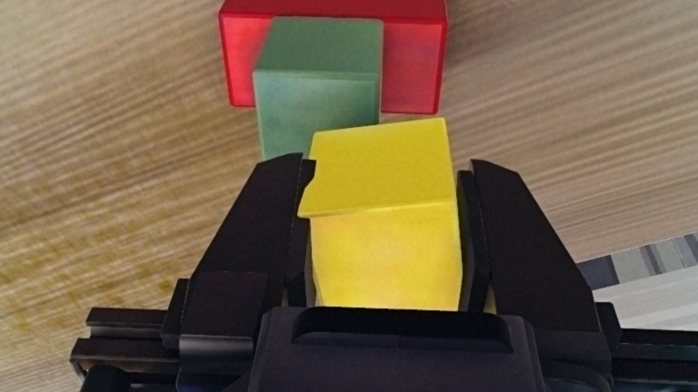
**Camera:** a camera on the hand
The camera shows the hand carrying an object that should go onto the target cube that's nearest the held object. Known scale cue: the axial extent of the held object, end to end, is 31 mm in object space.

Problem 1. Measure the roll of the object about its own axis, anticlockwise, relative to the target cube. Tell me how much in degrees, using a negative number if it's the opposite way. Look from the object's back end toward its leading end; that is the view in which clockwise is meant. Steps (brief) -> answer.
Across its leading end, its midline runs from (325, 184) to (449, 171)
Matched to the target cube, that would run from (324, 175) to (449, 180)
So it's rolled about 10° anticlockwise
So: +10
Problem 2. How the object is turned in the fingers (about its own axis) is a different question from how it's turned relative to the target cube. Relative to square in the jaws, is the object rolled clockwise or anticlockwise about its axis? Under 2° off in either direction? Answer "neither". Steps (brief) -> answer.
Across its leading end, its midline runs from (325, 184) to (449, 171)
Square in the fingers, that would run from (324, 176) to (449, 180)
So it's rolled about 9° anticlockwise
So: Anticlockwise
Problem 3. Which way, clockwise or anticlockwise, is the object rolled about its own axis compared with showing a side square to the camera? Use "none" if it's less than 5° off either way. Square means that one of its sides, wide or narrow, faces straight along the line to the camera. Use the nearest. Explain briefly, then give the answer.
Across its leading end, its midline runs from (325, 184) to (449, 171)
Square to the camera, that would run from (324, 177) to (449, 178)
So it's rolled about 8° anticlockwise
So: Anticlockwise
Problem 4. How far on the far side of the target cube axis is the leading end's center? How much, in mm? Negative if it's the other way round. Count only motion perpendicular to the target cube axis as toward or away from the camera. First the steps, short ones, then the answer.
Leading end at (386, 178), target cube at (317, 128)
Gap along the axis ≈ 9.9 mm
Pushed straight on, it lands at (387, 152)
Its miss has a component of 16.8 px further from the camera
Scale that way ≈ 3.44 px/mm
Offset = 16.8 / 3.44 = 4.9 mm
So: +4.9
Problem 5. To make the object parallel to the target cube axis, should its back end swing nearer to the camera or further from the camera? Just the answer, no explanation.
Further
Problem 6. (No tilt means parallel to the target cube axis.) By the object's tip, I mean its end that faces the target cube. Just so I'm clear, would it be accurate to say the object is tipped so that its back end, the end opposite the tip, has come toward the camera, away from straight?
Yes
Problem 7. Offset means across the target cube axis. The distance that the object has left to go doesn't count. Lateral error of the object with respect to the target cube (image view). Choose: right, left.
Right
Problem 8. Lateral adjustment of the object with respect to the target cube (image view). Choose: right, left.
Left
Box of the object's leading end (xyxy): [313, 115, 453, 232]
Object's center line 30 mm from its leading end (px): (385, 265)
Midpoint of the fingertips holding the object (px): (387, 196)
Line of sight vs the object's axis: 34°
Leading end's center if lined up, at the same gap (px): (312, 152)
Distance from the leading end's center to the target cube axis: 18.0 mm
